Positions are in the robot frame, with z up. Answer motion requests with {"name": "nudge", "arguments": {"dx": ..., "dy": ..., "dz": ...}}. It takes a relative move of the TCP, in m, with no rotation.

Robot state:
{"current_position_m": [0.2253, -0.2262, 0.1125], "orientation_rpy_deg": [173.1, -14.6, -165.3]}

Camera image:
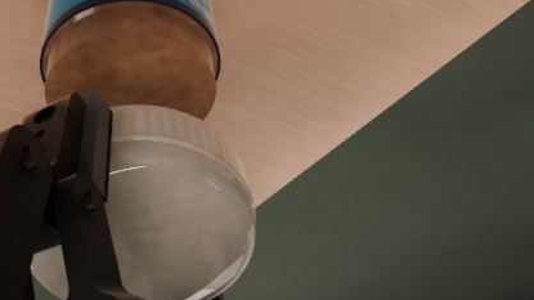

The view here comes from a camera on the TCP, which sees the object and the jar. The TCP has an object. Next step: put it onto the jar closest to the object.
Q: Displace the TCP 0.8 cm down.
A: {"name": "nudge", "arguments": {"dx": 0.0000, "dy": 0.0000, "dz": -0.0080}}
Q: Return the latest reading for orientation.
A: [173.1, -14.6, -165.3]
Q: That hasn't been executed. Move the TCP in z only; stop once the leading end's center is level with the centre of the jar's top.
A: {"name": "nudge", "arguments": {"dx": 0.0000, "dy": 0.0000, "dz": -0.0376}}
